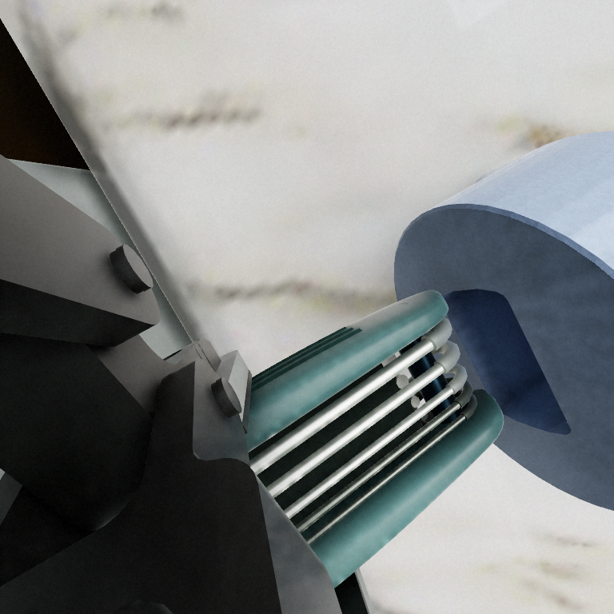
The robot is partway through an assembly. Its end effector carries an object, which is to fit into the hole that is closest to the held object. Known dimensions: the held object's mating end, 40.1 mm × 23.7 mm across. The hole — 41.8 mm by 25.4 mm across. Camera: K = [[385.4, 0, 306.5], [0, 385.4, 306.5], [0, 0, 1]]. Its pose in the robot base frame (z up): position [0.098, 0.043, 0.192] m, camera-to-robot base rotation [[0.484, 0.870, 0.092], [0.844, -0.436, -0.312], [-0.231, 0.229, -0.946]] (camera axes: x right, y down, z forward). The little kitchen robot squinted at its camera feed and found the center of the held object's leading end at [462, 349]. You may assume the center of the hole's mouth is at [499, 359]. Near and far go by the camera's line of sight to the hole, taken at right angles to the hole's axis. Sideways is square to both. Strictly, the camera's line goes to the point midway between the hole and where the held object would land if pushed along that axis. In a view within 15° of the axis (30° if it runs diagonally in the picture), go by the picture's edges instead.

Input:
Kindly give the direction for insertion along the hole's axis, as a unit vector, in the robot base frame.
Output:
[0.00, 0.85, -0.52]
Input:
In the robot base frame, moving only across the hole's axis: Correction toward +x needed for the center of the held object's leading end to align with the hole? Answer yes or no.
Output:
Yes
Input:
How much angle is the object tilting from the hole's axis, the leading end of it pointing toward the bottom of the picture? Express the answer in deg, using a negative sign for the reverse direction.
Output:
0
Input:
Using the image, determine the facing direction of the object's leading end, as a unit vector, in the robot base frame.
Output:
[-0.01, 0.85, -0.52]
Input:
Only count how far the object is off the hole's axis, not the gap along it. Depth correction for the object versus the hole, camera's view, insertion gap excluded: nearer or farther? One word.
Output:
farther
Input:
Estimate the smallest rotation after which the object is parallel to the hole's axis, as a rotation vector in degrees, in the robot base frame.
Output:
[0, 0, 0]
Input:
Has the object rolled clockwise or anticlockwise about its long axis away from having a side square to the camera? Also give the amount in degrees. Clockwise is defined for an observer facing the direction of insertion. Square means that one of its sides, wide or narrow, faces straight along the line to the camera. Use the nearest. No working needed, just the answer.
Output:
25° clockwise
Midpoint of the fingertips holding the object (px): [255, 476]
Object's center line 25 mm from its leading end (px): [382, 406]
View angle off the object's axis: 62°
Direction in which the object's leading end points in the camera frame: [0.84, -0.50, 0.22]
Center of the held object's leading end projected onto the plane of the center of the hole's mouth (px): [492, 329]
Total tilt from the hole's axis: 0°
